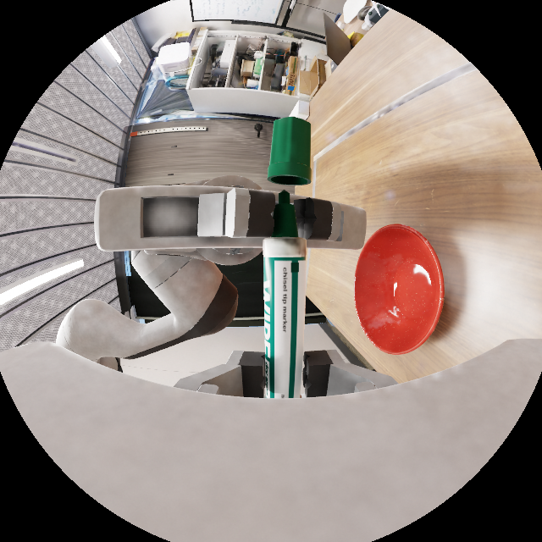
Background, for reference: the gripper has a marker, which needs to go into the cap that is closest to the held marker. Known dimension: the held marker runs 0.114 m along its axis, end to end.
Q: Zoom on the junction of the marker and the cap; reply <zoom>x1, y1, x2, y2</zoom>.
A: <zoom>200, 140, 320, 260</zoom>
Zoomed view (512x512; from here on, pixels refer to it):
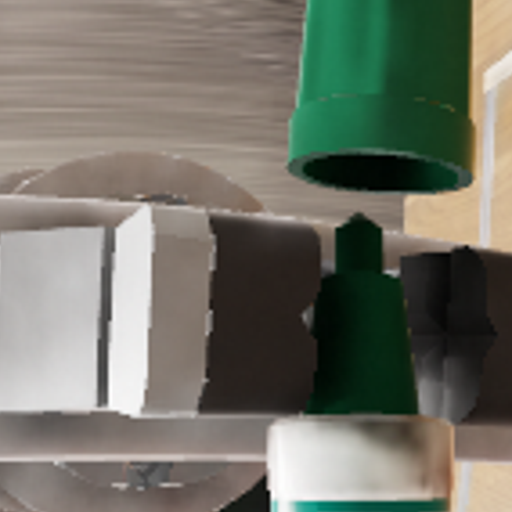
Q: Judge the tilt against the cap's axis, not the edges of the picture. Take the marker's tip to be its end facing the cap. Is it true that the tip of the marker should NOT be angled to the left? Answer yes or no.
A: yes
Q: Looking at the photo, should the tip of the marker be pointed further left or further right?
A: It should be pointed further right.
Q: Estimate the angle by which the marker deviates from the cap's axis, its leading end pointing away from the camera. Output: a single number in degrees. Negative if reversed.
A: +7
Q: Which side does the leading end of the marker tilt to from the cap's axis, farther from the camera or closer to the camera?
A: farther
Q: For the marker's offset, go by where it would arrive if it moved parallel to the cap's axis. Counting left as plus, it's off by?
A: 1.9 mm
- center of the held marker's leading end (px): (358, 211)
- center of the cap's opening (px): (380, 174)
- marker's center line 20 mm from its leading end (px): (361, 420)
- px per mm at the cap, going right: 10.7
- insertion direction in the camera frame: [0.06, -0.98, -0.21]
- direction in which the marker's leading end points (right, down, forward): [-0.01, -1.00, -0.09]
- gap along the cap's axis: 3.8 mm
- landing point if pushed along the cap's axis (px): (360, 173)
